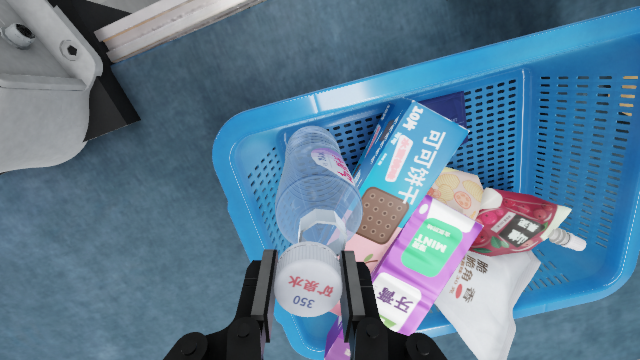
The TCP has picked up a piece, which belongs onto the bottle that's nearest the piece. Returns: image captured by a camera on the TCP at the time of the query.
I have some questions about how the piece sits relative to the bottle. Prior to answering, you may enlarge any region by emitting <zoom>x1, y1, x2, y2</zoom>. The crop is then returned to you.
<zoom>240, 200, 370, 330</zoom>
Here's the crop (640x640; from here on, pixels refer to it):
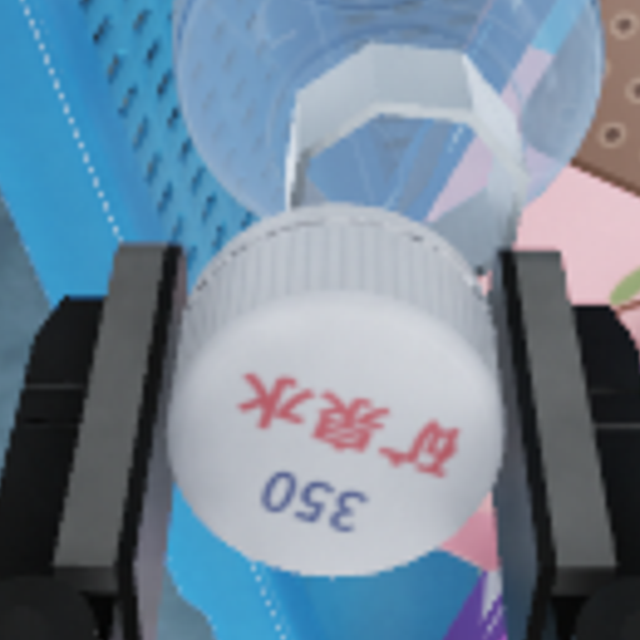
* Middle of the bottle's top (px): (406, 207)
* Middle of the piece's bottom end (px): (337, 339)
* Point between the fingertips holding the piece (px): (337, 346)
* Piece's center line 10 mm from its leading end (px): (337, 400)
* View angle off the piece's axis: 36 deg
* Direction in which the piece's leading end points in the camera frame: [-0.03, -0.31, 0.95]
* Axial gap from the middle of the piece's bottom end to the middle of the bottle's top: 8.7 mm
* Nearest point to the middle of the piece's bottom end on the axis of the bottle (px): (411, 256)
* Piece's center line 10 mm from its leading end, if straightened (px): (339, 406)

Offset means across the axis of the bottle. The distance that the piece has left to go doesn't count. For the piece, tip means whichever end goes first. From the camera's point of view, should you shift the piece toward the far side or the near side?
The near side

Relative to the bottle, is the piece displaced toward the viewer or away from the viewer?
Away from the viewer

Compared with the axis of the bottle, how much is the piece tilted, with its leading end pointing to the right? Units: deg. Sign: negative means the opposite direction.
+1

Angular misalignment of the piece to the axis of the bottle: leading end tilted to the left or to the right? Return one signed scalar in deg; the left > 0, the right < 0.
-1

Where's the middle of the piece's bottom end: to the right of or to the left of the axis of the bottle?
Left

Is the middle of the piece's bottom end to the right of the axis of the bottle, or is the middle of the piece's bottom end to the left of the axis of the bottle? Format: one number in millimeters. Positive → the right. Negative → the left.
-8.3

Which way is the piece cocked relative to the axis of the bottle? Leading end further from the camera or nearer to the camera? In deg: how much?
4 deg further

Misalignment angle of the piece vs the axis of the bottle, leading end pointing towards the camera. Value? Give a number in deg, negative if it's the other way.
-4
